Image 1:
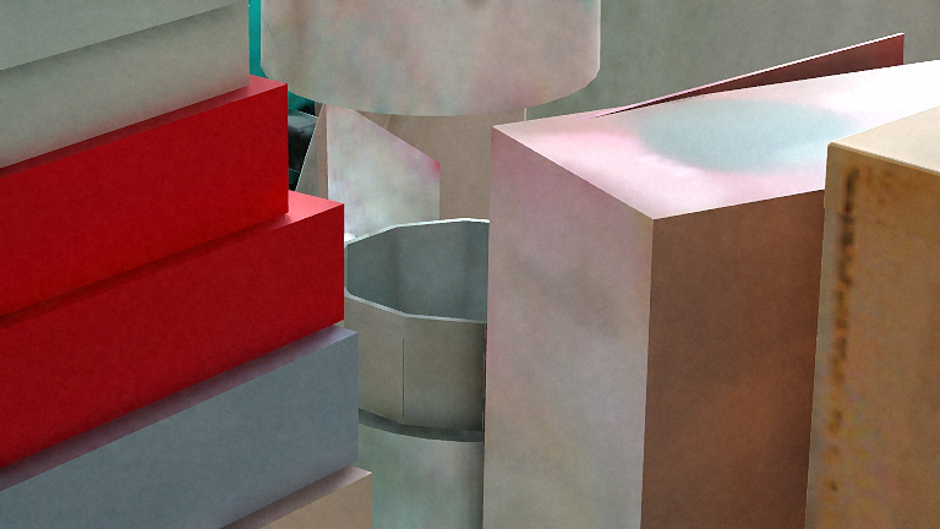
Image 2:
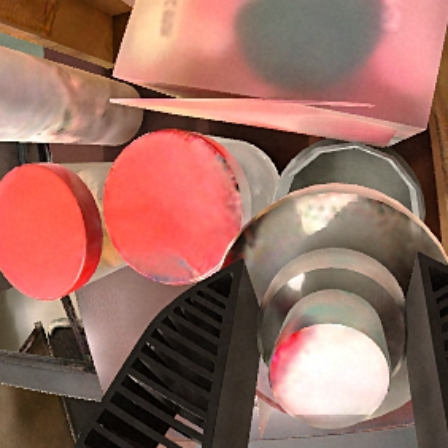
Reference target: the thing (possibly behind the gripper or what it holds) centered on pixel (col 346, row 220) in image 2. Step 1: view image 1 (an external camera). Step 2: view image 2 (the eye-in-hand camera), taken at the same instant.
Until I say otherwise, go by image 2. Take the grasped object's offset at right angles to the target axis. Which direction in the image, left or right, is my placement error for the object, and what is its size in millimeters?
Left, 2.1 mm
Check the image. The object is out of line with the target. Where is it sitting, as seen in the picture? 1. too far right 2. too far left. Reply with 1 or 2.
2
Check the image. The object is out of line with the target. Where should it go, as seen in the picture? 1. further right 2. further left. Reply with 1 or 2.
1
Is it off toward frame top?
No
